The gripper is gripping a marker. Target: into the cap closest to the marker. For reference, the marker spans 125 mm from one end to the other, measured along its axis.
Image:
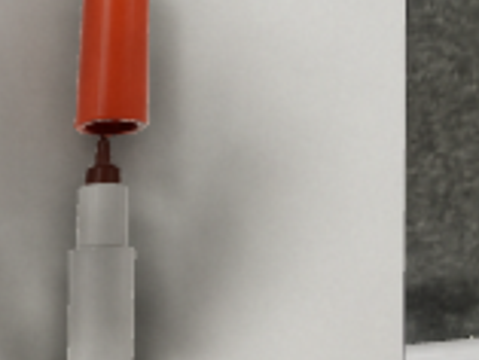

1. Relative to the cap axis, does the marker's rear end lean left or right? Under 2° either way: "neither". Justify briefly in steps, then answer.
Leading end at (103, 133)
30 mm back along its center line: (101, 266)
If it were straight, that would be at (98, 267)
The difference has a component of 2.9 px right
At about 4.32 px/mm, that's 2.9 / 4.32 = 0.7 mm
Its rear end leans asin(0.7 / 30) = 1° that way, so its leading end points left
So: neither
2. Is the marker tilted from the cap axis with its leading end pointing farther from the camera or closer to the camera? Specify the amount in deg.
3° farther
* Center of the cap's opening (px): (110, 127)
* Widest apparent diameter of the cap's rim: 54 px
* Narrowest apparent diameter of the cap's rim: 13 px
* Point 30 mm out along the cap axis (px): (105, 262)
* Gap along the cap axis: 1.1 mm
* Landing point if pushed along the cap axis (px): (103, 128)
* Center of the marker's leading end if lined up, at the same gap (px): (110, 133)
